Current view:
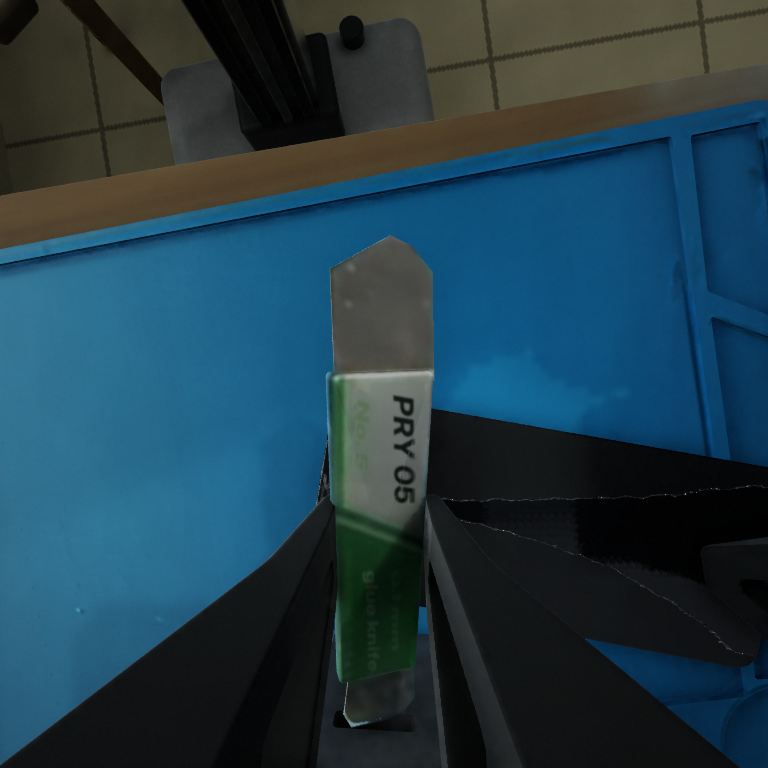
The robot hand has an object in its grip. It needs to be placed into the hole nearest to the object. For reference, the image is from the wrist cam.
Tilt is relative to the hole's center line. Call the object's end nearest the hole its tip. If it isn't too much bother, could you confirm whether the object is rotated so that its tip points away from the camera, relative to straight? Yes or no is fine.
Yes
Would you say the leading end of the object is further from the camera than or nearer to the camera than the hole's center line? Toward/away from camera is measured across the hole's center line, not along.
nearer
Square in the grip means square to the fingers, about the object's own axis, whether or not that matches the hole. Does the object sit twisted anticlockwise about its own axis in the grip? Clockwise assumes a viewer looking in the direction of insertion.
yes
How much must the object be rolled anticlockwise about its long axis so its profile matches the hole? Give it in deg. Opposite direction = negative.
-21.7
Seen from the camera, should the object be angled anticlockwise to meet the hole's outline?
No
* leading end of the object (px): (377, 722)
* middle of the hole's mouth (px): (376, 720)
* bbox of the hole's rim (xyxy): [332, 710, 418, 731]
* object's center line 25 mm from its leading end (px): (379, 650)
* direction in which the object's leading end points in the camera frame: [-0.02, 0.96, 0.30]
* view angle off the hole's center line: 51.8 deg
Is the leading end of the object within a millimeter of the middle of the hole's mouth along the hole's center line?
yes
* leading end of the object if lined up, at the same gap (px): (376, 717)
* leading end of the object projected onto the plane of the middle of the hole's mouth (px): (377, 726)
